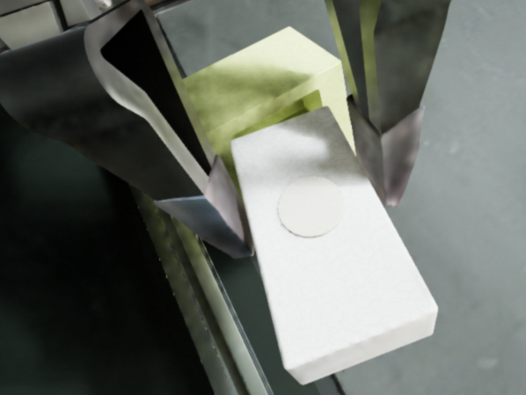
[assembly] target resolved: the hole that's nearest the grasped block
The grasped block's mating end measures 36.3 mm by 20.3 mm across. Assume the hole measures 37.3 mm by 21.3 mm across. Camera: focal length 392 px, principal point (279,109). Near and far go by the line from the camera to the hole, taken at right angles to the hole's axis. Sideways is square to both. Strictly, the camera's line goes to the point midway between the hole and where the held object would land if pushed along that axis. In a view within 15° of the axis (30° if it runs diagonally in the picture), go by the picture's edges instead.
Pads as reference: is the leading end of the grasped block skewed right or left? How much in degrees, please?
2° left

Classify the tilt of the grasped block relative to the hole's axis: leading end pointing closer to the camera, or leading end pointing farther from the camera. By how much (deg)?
1° closer

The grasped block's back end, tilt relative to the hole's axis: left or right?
Left

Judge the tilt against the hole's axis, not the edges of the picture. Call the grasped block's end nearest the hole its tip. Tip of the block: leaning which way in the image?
Right

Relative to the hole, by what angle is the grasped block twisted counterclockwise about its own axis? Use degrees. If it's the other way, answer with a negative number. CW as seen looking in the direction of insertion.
2

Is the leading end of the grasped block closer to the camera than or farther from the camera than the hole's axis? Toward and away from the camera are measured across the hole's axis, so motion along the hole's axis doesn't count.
Closer

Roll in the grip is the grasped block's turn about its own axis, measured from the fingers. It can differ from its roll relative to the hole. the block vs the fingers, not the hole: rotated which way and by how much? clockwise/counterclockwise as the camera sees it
clockwise, 2°
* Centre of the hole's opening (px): (282,132)
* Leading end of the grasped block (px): (284,140)
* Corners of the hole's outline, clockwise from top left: (229,137), (318,88), (327,128), (247,175)
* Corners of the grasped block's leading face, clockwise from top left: (228,139), (327,103), (334,140), (244,173)
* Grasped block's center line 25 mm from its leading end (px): (306,196)
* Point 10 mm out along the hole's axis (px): (295,147)
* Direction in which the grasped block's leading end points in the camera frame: [-0.26, -0.65, 0.71]
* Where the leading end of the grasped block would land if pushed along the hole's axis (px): (276,131)
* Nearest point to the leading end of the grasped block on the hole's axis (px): (290,141)
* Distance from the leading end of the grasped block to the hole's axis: 2.9 mm
